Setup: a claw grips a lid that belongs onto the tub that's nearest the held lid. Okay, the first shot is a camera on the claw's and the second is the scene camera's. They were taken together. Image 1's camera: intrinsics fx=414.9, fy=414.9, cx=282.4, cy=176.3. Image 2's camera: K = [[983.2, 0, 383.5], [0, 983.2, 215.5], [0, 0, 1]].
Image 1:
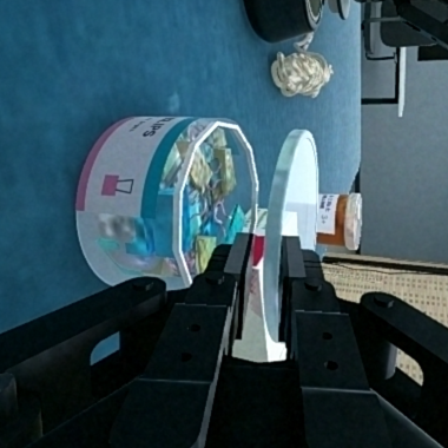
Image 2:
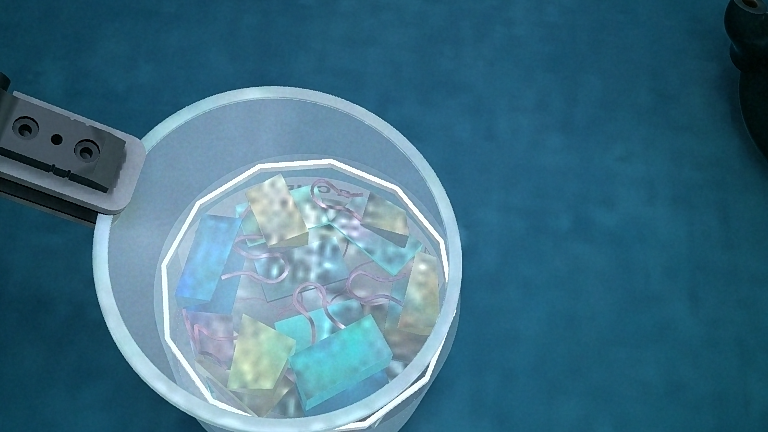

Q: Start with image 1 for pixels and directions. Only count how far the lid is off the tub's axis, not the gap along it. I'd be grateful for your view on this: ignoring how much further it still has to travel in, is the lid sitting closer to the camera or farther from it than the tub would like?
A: closer
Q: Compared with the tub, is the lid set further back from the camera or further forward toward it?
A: Further forward
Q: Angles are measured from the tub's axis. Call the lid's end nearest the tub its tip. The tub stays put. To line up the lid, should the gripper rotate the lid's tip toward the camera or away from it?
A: Rotate the tip 5° away from the camera.
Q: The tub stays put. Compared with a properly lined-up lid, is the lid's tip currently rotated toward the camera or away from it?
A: The tip is rotated 5° toward the camera.
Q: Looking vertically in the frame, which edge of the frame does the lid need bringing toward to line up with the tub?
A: The top edge
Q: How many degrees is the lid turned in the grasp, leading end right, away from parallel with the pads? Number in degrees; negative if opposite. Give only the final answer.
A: -76
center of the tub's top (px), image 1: (226, 211)
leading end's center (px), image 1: (290, 232)
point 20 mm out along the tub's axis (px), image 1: (260, 214)
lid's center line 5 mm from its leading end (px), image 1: (300, 233)
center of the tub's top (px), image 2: (308, 290)
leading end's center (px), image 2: (281, 254)
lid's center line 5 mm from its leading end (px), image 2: (283, 248)
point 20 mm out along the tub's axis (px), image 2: (310, 266)
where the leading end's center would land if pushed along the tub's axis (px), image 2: (280, 301)
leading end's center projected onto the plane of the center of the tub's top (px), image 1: (220, 226)
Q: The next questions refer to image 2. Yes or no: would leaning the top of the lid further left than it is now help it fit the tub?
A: yes
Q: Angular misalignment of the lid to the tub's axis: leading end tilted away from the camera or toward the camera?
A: away
